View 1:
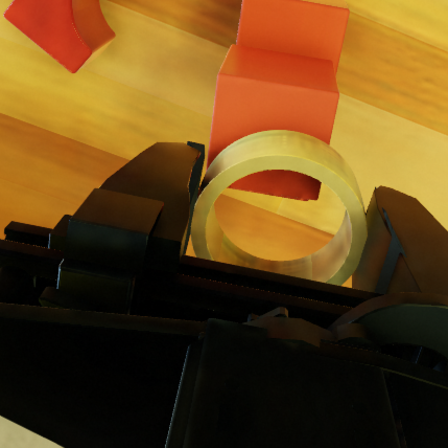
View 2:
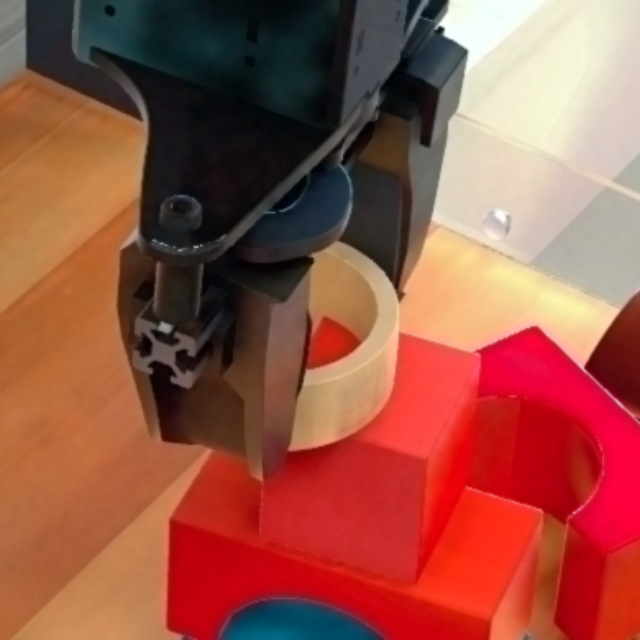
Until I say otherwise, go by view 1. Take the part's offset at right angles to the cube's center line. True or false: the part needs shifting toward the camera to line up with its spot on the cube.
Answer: True
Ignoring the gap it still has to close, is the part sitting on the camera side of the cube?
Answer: No
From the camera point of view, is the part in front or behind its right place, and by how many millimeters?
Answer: Behind, 16.8 mm
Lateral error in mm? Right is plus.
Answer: 3.5 mm
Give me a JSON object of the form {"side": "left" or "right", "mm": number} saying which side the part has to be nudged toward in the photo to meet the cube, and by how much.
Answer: {"side": "left", "mm": 3.5}
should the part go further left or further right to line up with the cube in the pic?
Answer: further left
